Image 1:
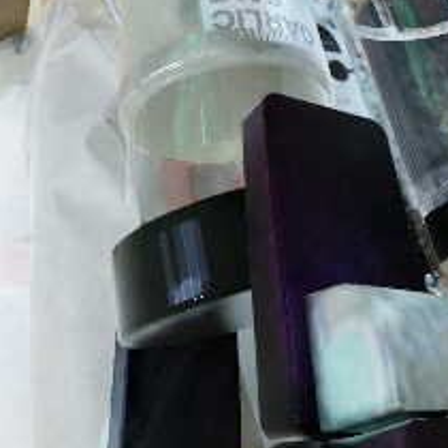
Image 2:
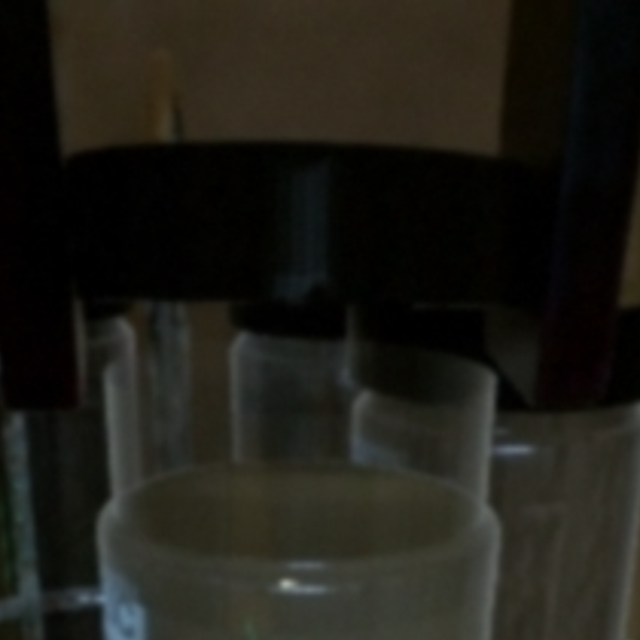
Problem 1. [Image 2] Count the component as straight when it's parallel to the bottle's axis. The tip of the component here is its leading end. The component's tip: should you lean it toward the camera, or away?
away
